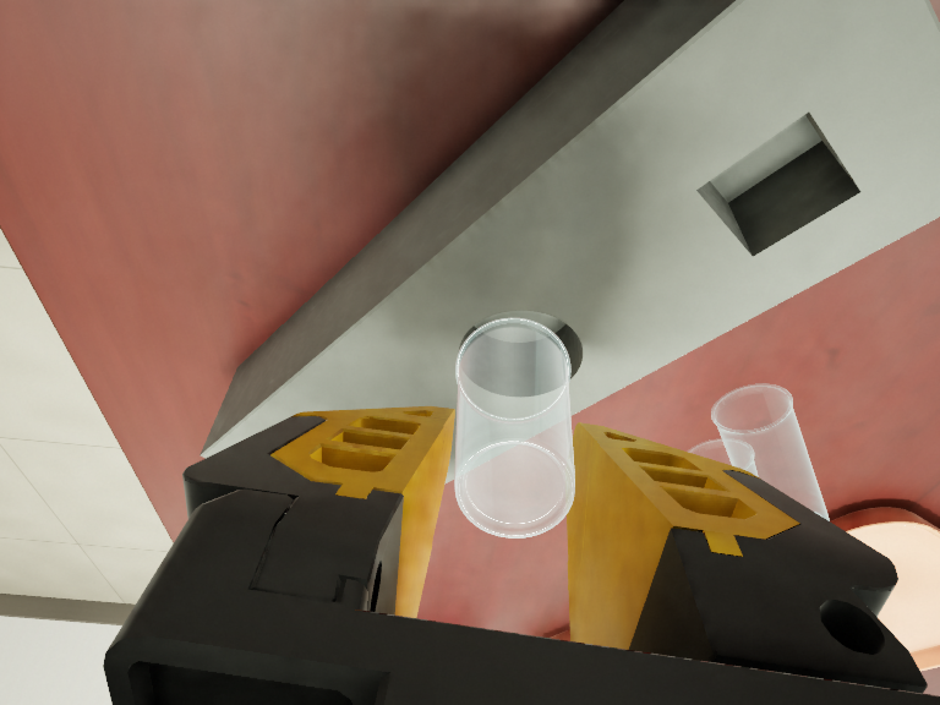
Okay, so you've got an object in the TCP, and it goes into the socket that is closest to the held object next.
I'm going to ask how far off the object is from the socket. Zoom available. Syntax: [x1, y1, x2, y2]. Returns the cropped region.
[270, 210, 720, 660]
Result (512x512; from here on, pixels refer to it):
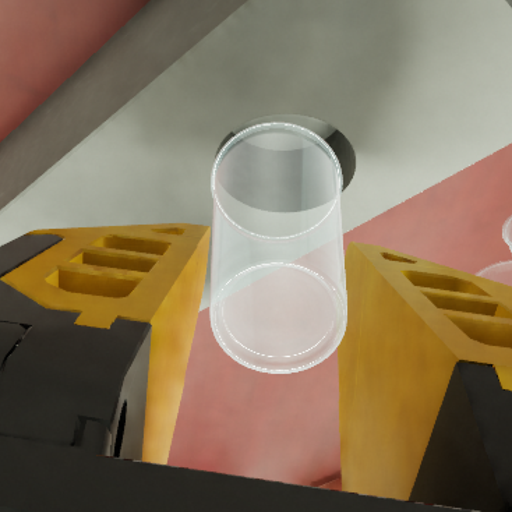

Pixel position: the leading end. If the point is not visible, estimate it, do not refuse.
(276, 183)

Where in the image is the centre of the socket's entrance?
(284, 166)

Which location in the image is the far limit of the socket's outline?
(284, 212)

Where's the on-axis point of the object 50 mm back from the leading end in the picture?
(278, 302)

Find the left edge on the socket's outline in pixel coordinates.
(214, 167)

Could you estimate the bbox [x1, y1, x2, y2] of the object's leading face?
[210, 121, 342, 240]

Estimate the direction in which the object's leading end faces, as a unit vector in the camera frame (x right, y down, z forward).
[0.06, -0.39, 0.92]

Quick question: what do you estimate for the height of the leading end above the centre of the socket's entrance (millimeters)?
6.9 mm

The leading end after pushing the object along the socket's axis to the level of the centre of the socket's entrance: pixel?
(276, 162)

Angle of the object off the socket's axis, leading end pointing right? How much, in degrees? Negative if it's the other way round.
0

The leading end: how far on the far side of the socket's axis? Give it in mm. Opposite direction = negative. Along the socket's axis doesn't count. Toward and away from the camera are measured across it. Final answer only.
-1.5

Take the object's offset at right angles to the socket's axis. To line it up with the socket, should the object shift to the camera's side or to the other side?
the other side

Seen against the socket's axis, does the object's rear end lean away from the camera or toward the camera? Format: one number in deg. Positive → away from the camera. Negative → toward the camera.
-22
